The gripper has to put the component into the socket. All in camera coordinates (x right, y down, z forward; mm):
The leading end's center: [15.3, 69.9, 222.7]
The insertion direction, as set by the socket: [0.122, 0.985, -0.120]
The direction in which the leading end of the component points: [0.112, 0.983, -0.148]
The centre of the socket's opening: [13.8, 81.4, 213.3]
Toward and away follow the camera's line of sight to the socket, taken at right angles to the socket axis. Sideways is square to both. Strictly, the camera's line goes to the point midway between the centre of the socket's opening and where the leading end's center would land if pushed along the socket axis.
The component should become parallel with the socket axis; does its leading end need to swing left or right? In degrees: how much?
right, 1°
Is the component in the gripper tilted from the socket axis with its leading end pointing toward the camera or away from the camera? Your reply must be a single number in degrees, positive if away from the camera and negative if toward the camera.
-2
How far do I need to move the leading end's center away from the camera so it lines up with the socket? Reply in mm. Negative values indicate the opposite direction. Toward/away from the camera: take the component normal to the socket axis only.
-8
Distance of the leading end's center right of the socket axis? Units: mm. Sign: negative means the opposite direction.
+3
